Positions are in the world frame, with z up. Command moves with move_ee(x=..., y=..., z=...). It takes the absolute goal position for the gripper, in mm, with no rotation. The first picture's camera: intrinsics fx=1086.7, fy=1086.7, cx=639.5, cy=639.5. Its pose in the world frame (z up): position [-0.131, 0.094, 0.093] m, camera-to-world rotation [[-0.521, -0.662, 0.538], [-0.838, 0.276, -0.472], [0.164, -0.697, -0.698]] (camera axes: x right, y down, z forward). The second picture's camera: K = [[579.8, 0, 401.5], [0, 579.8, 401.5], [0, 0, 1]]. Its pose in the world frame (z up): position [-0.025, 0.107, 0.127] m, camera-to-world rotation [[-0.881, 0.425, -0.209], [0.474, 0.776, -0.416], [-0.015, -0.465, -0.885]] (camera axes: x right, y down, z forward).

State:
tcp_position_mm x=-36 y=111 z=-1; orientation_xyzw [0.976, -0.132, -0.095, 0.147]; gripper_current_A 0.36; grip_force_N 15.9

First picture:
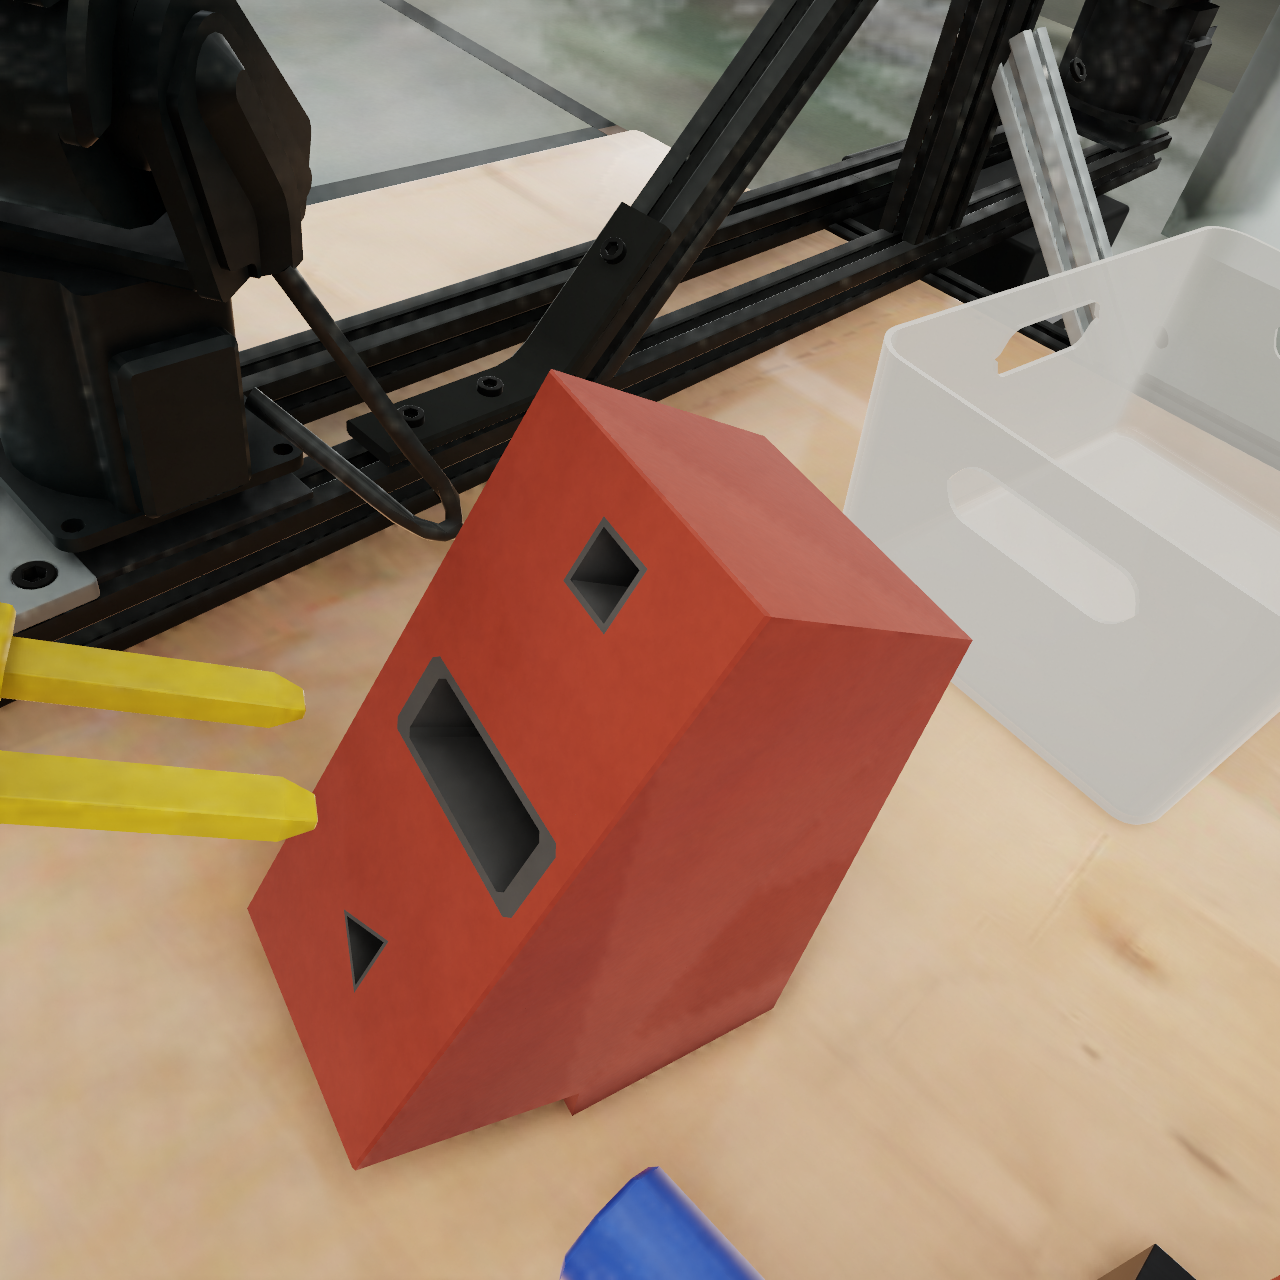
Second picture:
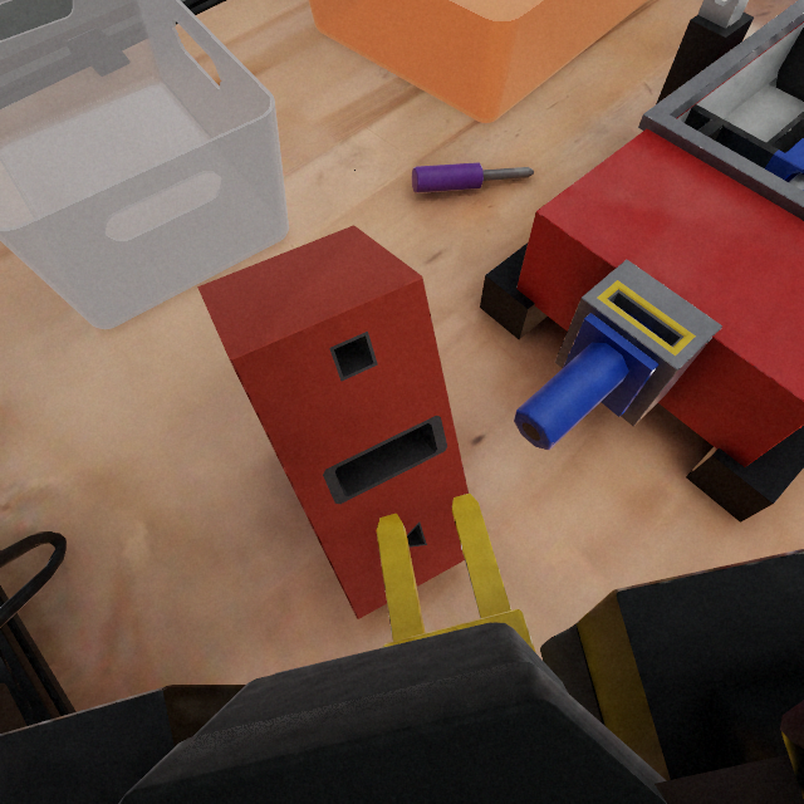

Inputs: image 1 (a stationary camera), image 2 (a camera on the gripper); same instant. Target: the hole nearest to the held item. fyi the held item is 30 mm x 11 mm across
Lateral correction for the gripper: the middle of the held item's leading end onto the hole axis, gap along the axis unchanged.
move_ee(x=-36, y=114, z=-6)
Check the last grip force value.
15.9 N
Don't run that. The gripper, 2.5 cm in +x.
move_ee(x=-11, y=111, z=-1)
